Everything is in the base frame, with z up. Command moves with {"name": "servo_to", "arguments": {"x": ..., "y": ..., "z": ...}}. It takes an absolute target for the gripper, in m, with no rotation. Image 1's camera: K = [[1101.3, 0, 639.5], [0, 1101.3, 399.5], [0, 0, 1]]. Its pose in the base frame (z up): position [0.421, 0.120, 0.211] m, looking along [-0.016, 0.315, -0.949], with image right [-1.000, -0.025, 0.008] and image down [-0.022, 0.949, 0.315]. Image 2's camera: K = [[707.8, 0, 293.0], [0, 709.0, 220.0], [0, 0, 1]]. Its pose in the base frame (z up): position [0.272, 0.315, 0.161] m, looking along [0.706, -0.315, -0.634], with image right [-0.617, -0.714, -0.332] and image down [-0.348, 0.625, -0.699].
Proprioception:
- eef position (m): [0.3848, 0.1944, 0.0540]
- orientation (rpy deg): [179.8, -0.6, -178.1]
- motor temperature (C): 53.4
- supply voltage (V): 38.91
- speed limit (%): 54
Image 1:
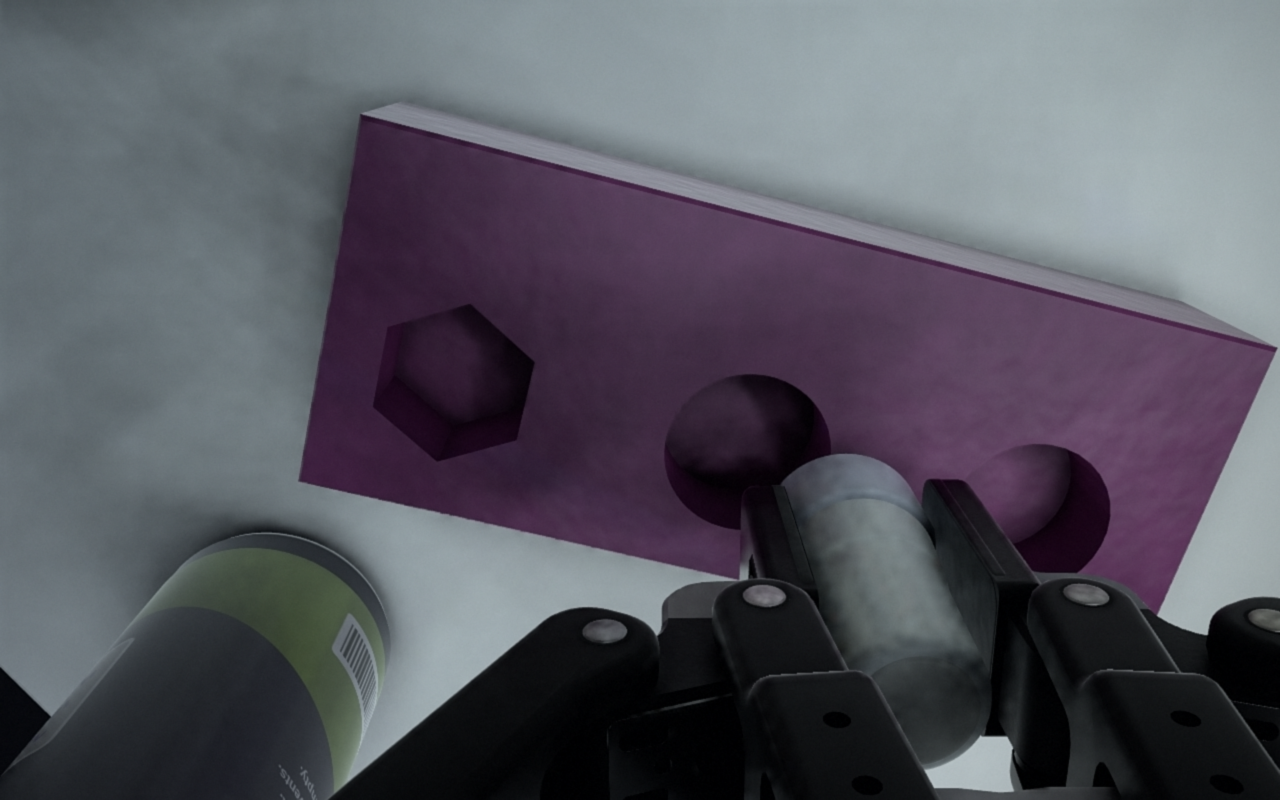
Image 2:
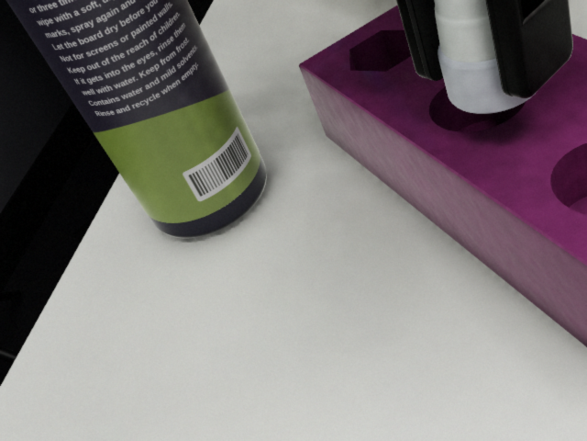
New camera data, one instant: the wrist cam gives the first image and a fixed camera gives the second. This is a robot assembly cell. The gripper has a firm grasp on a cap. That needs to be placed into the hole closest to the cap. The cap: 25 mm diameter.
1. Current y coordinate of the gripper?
0.1944 m
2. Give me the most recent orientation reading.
[179.8, -0.6, -178.1]
